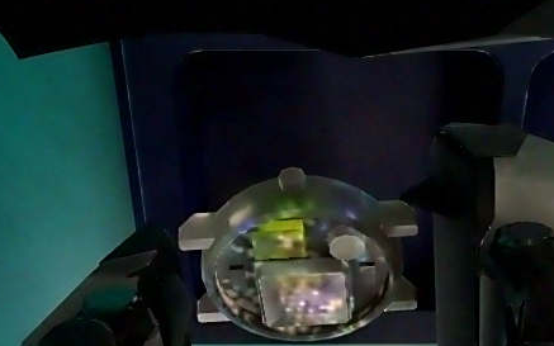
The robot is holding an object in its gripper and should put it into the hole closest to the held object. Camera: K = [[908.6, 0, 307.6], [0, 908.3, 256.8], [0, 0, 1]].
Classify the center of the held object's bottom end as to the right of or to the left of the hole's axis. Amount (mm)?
left, 7 mm
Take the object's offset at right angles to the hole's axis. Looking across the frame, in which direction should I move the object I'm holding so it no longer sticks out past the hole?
To the right.
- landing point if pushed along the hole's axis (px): [302, 193]
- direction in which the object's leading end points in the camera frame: [-0.01, -0.72, 0.69]
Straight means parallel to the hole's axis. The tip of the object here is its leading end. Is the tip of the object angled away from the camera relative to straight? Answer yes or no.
no
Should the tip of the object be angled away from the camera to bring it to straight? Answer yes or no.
yes
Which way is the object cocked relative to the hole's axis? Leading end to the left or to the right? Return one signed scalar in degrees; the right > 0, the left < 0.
0
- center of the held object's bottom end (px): [302, 243]
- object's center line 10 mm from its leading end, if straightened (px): [301, 275]
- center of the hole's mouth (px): [335, 193]
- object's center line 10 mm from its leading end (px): [302, 281]
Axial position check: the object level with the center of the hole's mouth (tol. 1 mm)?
no
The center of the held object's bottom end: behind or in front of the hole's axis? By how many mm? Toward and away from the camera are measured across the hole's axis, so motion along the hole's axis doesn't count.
0 mm
